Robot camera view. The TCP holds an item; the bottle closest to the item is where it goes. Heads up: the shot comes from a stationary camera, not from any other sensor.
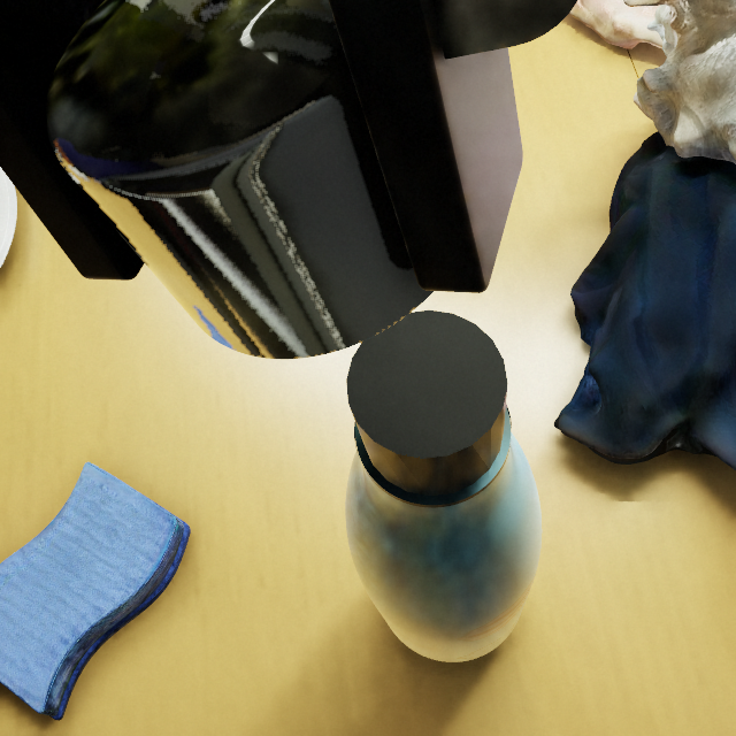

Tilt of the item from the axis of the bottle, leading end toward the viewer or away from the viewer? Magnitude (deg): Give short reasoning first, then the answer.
Leading end at x=322, y=228
30 mm back along its center line: x=208, y=26
If it were straight, that would be at x=271, y=46
The difference has a component of 41.0 px away from the viewer
At about 7.81 px/mm, that's 41.0 / 7.81 = 5.2 mm
Its upper end leans asin(5.2 / 30) = 10° that way, so its leading end points toward the viewer
Final answer: 10 degrees toward
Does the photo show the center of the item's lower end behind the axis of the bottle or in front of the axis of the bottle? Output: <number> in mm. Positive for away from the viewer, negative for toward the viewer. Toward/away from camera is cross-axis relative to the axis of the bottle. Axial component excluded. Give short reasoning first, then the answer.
Leading end at x=322, y=228, bottle at x=426, y=380
Gap along the axis ≈ 74.4 mm
Pushed straight on, it lands at x=380, y=431
Its miss has a component of 40.5 px toward the viewer
Scale that way ≈ 4.5 px/mm
Offset = 40.5 / 4.5 = 9.0 mm
Final answer: -9.0
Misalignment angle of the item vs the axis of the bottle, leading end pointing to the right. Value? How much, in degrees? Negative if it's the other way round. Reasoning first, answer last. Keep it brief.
Leading end at x=322, y=228
30 mm back along its center line: x=208, y=26
If it were straight, that would be at x=271, y=46
The difference has a component of 61.7 px to the left
At about 10.62 px/mm, that's 61.7 / 10.62 = 5.8 mm
Its upper end leans asin(5.8 / 30) = 11° that way, so its leading end points to the right
Final answer: 11
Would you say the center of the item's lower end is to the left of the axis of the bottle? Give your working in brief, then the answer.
Leading end at x=322, y=228, bottle at x=426, y=380
Gap along the axis ≈ 74.4 mm
Pushed straight on, it lands at x=380, y=431
Its miss has a component of 54.6 px to the left
Scale that way ≈ 4.84 px/mm
Offset = 54.6 / 4.84 = 11.3 mm
Final answer: yes
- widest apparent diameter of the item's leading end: 314 px
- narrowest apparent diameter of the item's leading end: 219 px
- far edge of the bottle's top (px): x=411, y=310
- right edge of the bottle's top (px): x=506, y=365
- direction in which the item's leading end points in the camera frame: [0.32, 0.51, 0.80]
